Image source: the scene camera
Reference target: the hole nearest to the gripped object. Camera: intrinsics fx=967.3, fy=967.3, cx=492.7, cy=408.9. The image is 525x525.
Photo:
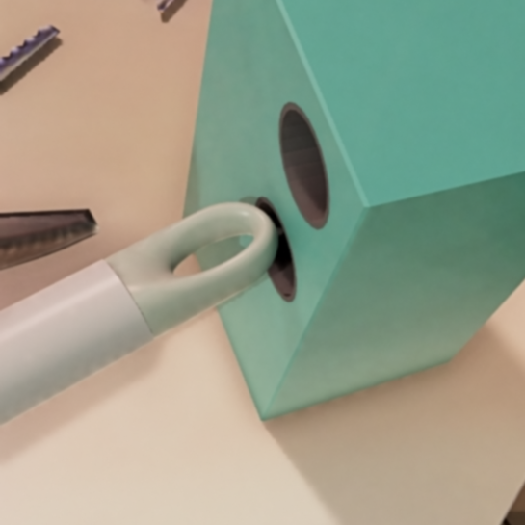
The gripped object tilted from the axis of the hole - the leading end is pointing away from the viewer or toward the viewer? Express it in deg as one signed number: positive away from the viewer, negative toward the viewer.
-1
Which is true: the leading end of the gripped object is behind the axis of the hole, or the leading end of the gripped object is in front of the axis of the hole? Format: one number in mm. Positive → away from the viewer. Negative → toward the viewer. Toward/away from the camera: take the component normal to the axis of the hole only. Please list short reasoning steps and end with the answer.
Leading end at (272,223), hole at (275,250)
Gap along the axis ≈ 0.8 mm
Pushed straight in, it lands at (277,222)
Its miss has a component of 9.2 px toward the viewer
Scale that way ≈ 1.83 px/mm
Offset = 9.2 / 1.83 = 5.0 mm
So: -5.0
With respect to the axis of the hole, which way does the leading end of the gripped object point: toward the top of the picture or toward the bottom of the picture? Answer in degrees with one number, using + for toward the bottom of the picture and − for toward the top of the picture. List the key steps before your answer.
Leading end at (272,223)
30 mm back along its center line: (94,318)
If it were straight, that would be at (71,268)
The difference has a component of 53.6 px toward the bottom of the picture
At about 7.17 px/mm, that's 53.6 / 7.17 = 7.5 mm
Its back end leans asin(7.5 / 30) = 14° that way, so its leading end points toward the top of the picture
So: -14
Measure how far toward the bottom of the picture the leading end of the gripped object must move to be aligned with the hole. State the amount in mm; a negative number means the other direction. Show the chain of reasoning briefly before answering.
Leading end at (272,223), hole at (275,250)
Gap along the axis ≈ 0.8 mm
Pushed straight in, it lands at (277,222)
Its miss has a component of 26.7 px toward the top of the picture
Scale that way ≈ 6.48 px/mm
Offset = 26.7 / 6.48 = 4.1 mm
So: 4.1
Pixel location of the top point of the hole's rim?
(262,202)
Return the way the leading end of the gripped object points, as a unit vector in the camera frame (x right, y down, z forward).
[0.77, -0.52, 0.35]
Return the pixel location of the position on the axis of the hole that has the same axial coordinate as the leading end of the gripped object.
(270,251)
